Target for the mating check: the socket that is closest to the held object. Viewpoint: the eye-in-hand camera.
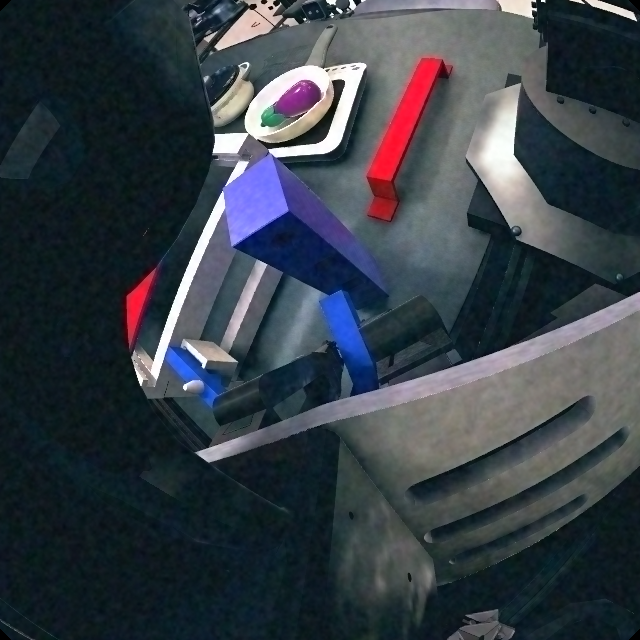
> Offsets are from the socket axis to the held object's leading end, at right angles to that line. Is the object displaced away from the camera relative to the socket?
No
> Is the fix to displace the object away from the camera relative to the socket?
Yes
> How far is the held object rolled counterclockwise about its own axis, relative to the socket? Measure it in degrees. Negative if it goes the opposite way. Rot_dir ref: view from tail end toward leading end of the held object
-3
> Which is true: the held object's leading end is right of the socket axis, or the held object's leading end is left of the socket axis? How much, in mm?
Left, 0.2 mm
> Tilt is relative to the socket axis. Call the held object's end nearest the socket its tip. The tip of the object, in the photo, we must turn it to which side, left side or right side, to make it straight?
right
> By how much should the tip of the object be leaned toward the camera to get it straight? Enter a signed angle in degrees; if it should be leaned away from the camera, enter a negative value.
-9°
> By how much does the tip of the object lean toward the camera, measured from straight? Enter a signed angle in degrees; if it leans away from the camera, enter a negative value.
9°
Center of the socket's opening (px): (324, 266)
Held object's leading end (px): (333, 296)
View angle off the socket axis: 63°
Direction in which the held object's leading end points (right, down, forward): [-0.38, -0.91, 0.16]
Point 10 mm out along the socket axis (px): (328, 281)
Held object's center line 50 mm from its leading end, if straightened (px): (362, 385)
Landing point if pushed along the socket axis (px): (321, 259)
